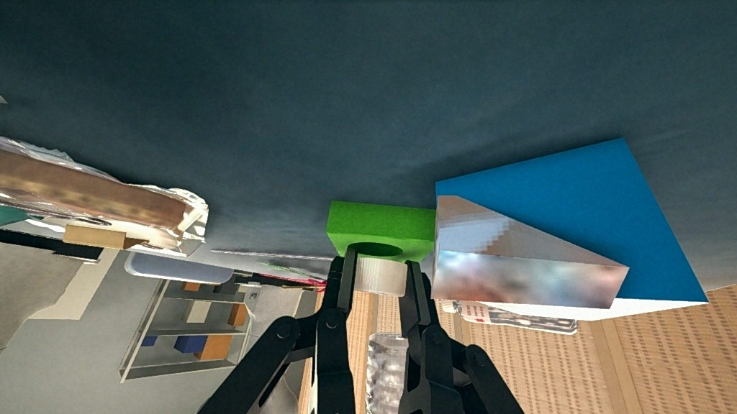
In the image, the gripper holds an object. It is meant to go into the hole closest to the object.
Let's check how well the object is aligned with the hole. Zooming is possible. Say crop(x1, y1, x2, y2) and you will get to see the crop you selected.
crop(310, 180, 450, 320)
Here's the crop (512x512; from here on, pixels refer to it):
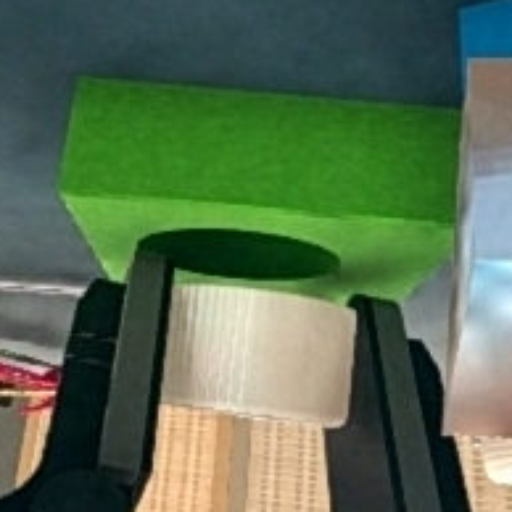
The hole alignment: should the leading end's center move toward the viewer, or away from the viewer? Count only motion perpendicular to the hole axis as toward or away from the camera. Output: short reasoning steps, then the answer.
Leading end at [256, 301], hole at [238, 257]
Gap along the axis ≈ 6.5 mm
Pushed straight in, it lands at [259, 263]
Its miss has a component of 4.3 px away from the viewer
Scale that way ≈ 1.4 px/mm
Offset = 4.3 / 1.4 = 3.1 mm
Answer: Toward
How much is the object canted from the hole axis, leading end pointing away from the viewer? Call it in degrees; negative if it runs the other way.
-4
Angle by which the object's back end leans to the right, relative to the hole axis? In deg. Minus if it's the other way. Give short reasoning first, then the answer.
Leading end at [256, 301]
10 mm back along its center line: [250, 364]
If it were straight, that would be at [252, 364]
The difference has a component of 2.1 px to the left
At about 6.22 px/mm, that's 2.1 / 6.22 = 0.3 mm
Its back end leans asin(0.3 / 10) = 2° that way, so its leading end points to the right
Answer: -2
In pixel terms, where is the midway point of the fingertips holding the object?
[251, 336]
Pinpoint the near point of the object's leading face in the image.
[259, 288]
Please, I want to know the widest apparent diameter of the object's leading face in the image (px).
198 px
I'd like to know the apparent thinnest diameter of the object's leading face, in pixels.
25 px
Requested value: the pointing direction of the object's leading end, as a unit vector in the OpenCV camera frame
[0.12, -0.93, 0.36]
